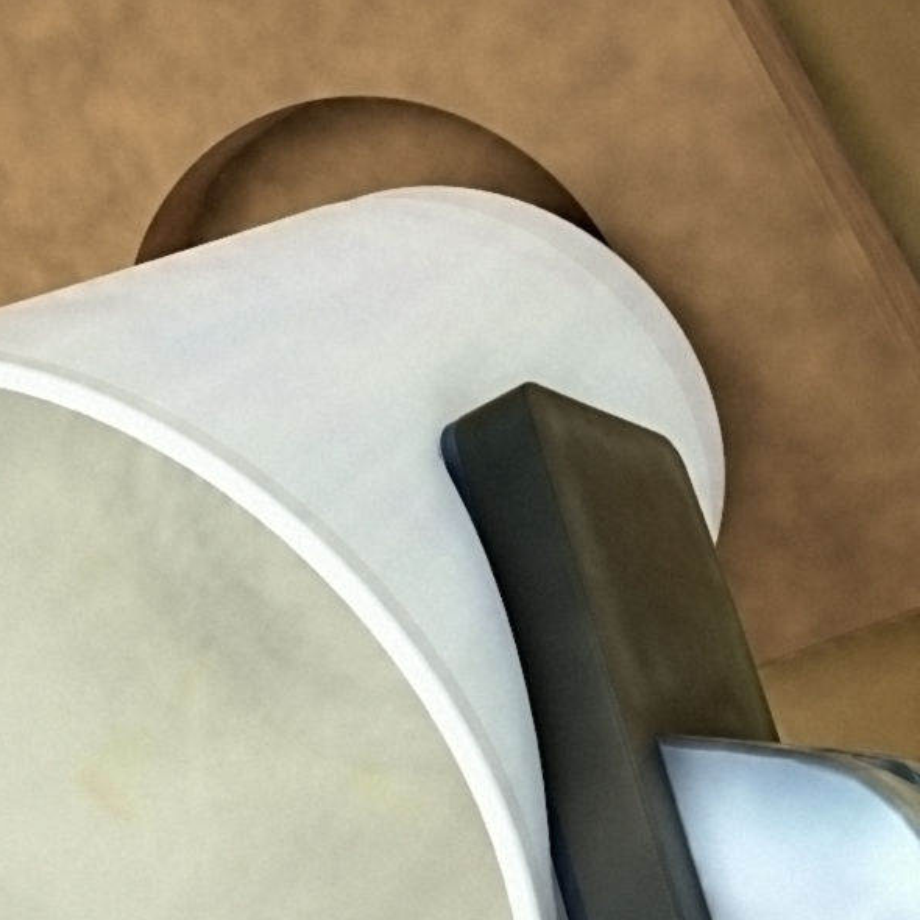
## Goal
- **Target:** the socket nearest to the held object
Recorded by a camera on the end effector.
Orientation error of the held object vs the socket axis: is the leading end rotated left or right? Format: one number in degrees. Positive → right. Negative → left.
1

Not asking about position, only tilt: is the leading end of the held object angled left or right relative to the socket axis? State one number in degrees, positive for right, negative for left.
1

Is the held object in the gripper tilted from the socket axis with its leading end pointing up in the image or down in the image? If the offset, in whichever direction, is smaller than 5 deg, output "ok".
ok

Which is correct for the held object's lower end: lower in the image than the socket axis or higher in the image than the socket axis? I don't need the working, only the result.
lower

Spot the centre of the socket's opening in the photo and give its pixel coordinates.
(366, 390)

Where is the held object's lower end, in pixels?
(448, 458)

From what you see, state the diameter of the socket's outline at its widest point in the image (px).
570

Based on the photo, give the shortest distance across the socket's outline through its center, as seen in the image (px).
505

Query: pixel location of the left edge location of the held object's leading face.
(210, 422)

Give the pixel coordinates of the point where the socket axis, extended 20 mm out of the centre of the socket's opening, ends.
(297, 441)

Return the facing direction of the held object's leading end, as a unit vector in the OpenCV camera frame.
[0.42, -0.36, 0.83]

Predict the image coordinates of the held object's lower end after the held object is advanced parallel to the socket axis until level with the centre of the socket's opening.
(457, 449)
